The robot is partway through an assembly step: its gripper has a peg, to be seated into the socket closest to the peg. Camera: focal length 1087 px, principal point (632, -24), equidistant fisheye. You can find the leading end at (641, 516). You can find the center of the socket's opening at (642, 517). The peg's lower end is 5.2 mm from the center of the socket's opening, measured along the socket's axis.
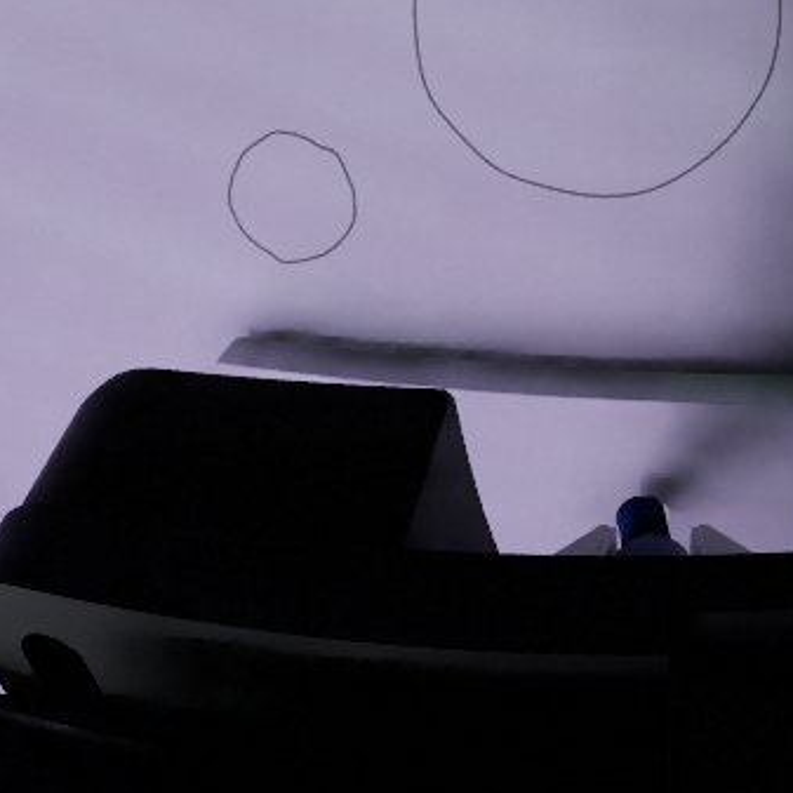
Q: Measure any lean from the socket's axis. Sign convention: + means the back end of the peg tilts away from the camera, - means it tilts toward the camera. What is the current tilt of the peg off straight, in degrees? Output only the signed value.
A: -4
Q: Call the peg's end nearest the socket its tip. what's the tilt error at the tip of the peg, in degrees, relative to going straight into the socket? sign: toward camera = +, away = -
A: -4°
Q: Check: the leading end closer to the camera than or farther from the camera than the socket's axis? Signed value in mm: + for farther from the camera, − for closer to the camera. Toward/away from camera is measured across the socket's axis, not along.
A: -3.3
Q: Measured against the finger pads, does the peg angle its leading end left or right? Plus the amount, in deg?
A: left, 5°
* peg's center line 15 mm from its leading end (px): (648, 555)
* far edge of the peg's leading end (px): (644, 536)
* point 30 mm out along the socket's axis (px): (659, 611)
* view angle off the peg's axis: 25°
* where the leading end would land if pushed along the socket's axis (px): (638, 502)
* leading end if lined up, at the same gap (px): (645, 532)
